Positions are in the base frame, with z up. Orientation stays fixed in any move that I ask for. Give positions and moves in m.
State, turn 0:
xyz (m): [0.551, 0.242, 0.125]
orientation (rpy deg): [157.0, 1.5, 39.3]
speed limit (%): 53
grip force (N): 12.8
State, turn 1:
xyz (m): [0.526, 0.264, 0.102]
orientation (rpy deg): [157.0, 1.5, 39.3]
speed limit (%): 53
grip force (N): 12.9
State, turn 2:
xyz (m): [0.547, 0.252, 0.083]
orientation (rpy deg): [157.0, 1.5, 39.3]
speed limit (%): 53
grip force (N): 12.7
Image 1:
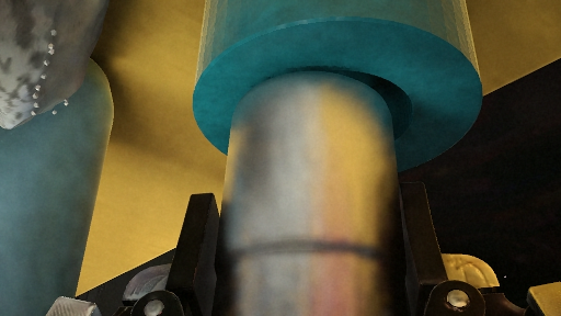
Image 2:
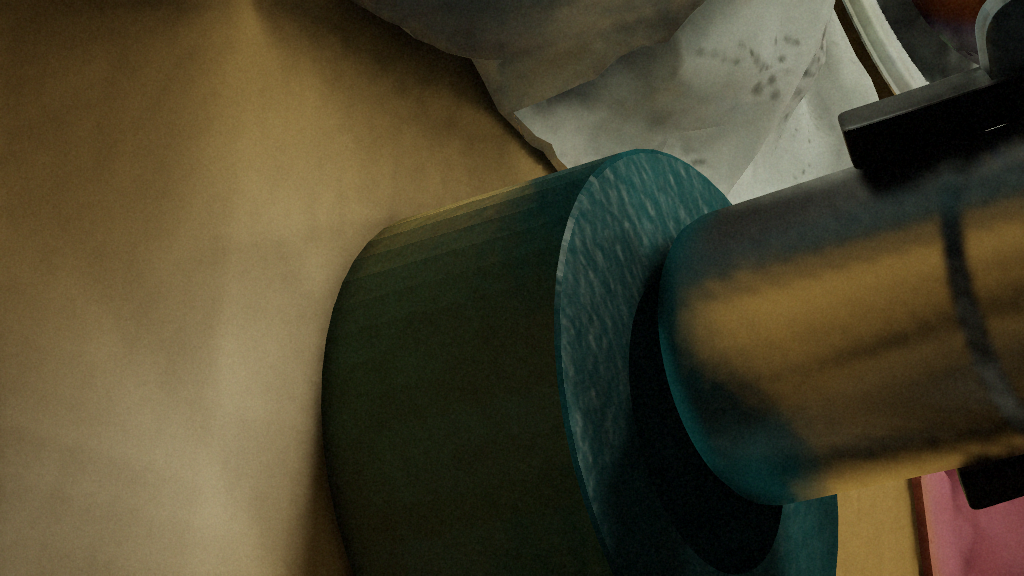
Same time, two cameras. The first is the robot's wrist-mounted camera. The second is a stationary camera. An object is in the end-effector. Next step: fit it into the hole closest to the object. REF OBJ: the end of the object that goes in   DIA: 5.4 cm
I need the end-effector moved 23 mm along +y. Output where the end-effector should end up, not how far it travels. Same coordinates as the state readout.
[0.547, 0.275, 0.083]
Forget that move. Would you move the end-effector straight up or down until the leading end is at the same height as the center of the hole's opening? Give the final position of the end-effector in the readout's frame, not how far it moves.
[0.547, 0.252, 0.081]
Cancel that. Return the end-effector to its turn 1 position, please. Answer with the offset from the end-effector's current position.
[-0.021, 0.012, 0.019]
